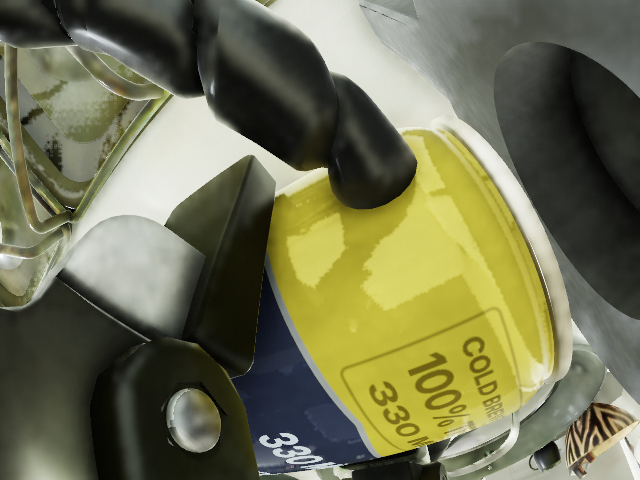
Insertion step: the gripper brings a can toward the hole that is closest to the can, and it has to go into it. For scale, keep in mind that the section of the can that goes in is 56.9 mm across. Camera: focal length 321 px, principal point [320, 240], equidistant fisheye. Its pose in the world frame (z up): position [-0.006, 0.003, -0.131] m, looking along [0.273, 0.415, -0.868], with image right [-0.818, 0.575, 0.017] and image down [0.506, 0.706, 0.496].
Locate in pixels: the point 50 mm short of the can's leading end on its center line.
[280, 342]
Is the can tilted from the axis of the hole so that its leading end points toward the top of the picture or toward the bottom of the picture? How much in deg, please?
Down, 5°
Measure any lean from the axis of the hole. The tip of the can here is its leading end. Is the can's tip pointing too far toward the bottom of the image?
Yes
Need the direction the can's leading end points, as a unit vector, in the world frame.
[-1.00, 0.08, 0.05]
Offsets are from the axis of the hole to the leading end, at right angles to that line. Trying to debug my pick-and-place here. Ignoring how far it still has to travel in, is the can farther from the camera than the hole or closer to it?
Farther
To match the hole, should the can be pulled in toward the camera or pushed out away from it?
Pulled in
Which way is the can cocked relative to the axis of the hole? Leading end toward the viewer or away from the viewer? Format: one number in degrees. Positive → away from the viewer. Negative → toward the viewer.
1
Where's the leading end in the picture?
[501, 247]
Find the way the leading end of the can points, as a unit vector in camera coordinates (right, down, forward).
[0.86, -0.42, -0.28]
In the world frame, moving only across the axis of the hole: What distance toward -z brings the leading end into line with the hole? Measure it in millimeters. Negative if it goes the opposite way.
-0.4
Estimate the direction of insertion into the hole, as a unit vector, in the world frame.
[-1.00, 0.00, 0.00]
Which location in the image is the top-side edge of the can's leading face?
[439, 131]
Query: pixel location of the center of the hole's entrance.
[580, 190]
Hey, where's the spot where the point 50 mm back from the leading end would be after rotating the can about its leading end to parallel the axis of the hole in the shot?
[290, 360]
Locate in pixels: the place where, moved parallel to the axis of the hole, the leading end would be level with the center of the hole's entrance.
[579, 193]
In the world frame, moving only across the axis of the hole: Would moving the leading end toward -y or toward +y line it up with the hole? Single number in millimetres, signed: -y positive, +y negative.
1.0
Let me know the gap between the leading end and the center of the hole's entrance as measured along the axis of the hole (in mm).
20.8 mm
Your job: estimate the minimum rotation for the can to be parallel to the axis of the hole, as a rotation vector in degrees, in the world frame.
[0, -3, 4]
